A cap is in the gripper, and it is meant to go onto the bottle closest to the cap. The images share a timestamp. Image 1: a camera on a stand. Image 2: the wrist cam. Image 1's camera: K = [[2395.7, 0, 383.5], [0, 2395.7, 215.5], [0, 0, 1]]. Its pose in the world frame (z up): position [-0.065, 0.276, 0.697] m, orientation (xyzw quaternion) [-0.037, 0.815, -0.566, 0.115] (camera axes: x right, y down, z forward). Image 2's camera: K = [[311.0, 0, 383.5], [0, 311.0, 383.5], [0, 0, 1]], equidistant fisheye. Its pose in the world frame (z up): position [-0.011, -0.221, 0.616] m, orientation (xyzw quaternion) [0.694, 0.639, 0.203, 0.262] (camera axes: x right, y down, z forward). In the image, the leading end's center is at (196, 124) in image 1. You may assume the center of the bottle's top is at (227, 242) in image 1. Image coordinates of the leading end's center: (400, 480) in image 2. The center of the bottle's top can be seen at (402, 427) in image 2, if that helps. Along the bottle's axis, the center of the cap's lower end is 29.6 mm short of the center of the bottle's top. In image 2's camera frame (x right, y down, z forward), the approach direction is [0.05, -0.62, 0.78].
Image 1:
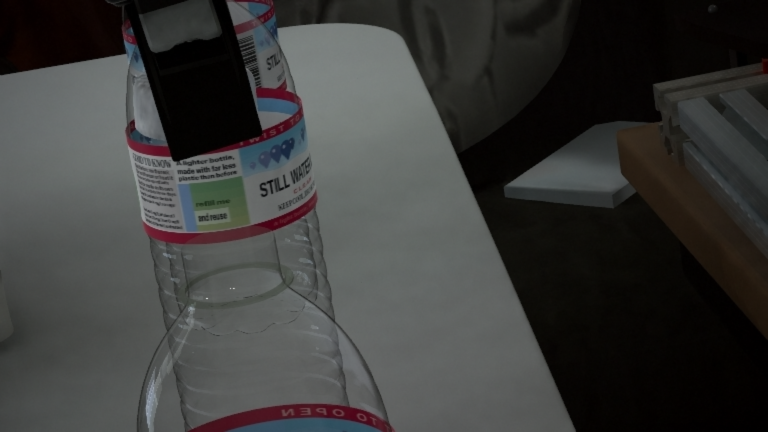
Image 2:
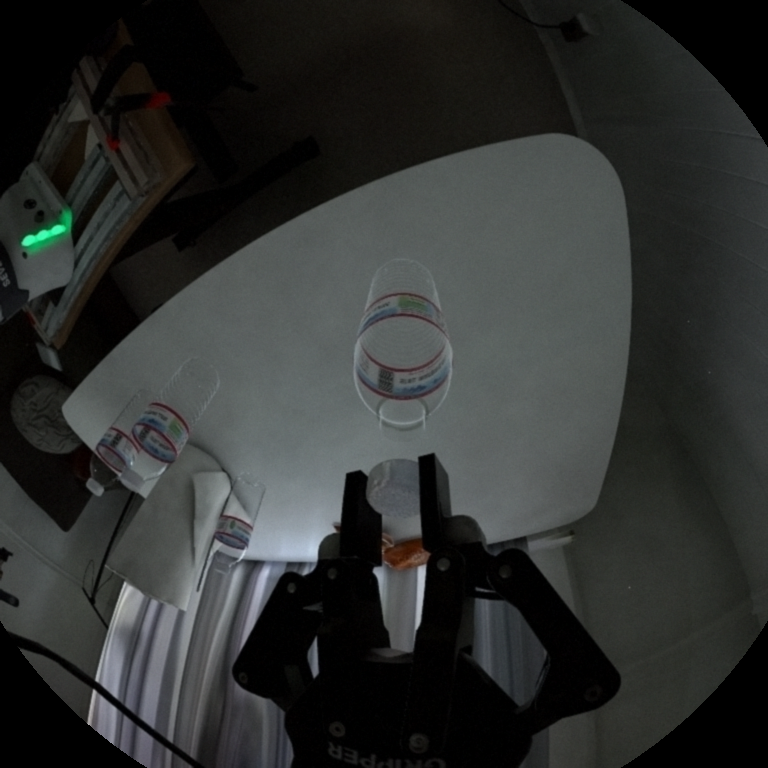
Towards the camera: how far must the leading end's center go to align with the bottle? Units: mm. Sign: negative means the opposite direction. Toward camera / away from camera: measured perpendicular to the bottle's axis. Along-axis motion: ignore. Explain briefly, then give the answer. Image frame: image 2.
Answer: Image 2: leading end at (400, 480), bottle at (402, 427)
Image 1: leading end at (196, 124), bottle at (227, 242)
Let g be the gap along the axis, d the offset away from image 2's camera, and s the offset to the right in image 2
s ≈ -0.2 mm
In image 2 it looks 23.1 mm out along the axis: 0.73 g + 0.69 d = 23.1
In image 1 it looks -2.1 mm across the axis (right is positive): -0.93 d - 0.38 s = -2.1
Solving: g = 29.4 mm, d = 2.3 mm
=> 2.3

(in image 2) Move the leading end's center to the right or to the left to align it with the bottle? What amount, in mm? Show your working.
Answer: Leading end at (400, 480), bottle at (402, 427)
Gap along the axis ≈ 29.6 mm
Pushed straight on, it lands at (401, 430)
Its miss has a component of 0.4 px to the left
Scale that way ≈ 2.02 px/mm
Offset = 0.4 / 2.02 = 0.2 mm
=> Right, 0.2 mm

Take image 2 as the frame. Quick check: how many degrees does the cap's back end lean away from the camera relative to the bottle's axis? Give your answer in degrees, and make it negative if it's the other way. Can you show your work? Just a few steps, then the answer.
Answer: Leading end at (400, 480)
10 mm back along its center line: (399, 498)
If it were straight, that would be at (400, 499)
The difference has a component of 1.2 px nearer to the camera
At about 1.19 px/mm, that's 1.2 / 1.19 = 1.0 mm
Its back end leans asin(1.0 / 10) = 6° that way, so its leading end points further from the camera
=> -6

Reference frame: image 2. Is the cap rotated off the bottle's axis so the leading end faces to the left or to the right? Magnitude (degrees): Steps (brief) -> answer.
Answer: Leading end at (400, 480)
10 mm back along its center line: (399, 498)
If it were straight, that would be at (400, 499)
The difference has a component of 0.9 px to the left
At about 2.42 px/mm, that's 0.9 / 2.42 = 0.4 mm
Its back end leans asin(0.4 / 10) = 2° that way, so its leading end points to the right
=> Right, 2°
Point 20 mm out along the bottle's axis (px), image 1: (213, 162)
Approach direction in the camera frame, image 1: [0.15, 0.93, 0.33]
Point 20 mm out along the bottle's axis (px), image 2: (401, 459)
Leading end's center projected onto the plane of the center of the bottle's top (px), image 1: (218, 243)
